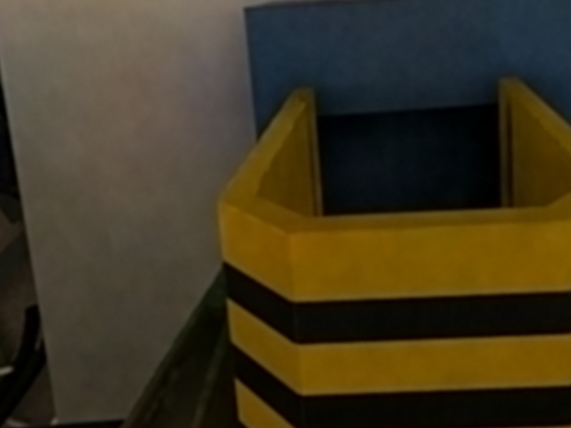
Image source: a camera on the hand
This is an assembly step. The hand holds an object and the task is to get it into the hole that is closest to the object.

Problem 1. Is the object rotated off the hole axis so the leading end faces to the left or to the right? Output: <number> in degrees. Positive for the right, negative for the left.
1.3
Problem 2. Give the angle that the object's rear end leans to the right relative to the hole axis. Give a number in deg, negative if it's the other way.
-1.3
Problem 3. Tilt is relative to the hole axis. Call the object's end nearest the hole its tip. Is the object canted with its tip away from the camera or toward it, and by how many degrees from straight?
Tip toward the camera, 1.8°
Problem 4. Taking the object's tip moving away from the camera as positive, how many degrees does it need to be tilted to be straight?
1.8°
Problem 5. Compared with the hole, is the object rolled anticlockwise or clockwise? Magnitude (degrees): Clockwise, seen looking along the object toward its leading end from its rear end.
Clockwise, 1.0°
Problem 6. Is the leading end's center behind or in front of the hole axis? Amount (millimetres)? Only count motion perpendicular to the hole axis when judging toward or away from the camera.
In front, 8.9 mm
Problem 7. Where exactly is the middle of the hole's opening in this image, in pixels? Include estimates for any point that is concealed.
(413, 200)
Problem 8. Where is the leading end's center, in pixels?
(409, 173)
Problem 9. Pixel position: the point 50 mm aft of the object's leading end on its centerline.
(420, 264)
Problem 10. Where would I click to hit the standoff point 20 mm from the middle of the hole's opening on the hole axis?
(418, 230)
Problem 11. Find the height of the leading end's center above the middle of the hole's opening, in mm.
2.9 mm
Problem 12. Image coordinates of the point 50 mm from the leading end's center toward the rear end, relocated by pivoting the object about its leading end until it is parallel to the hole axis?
(424, 256)
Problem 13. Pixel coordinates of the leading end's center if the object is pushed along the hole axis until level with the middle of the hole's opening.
(409, 170)
